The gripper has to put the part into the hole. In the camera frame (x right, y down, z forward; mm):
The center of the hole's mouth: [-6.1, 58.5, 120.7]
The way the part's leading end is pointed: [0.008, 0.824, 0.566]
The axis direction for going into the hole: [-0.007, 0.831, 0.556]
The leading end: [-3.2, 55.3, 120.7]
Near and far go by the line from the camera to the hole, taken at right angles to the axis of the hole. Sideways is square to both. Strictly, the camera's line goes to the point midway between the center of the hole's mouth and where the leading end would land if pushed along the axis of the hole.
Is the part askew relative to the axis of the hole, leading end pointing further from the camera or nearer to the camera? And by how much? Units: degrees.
further, 0.6°

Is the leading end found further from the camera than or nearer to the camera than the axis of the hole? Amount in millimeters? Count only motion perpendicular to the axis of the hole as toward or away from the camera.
further, 2 mm

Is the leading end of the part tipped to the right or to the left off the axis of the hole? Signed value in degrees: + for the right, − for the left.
0.9

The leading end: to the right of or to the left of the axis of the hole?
right
